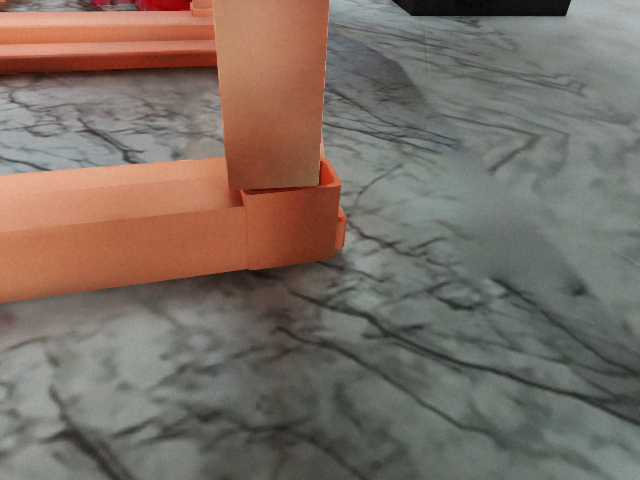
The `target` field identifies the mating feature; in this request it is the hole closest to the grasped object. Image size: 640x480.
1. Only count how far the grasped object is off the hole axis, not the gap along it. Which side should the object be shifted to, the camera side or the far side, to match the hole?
The far side, 3.5 mm.
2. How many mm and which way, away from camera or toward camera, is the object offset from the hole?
3.5 mm toward the camera.
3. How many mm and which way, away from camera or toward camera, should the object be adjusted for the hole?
3.5 mm away from the camera.
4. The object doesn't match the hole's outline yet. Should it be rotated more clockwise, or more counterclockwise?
It should be rotated more counterclockwise.
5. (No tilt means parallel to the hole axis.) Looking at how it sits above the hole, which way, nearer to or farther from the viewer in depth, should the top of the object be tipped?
Away from the viewer
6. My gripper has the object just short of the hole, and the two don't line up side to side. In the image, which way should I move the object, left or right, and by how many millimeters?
Right, 6.8 mm
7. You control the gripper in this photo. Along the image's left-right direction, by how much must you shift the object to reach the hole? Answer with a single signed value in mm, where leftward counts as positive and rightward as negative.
-6.8 mm
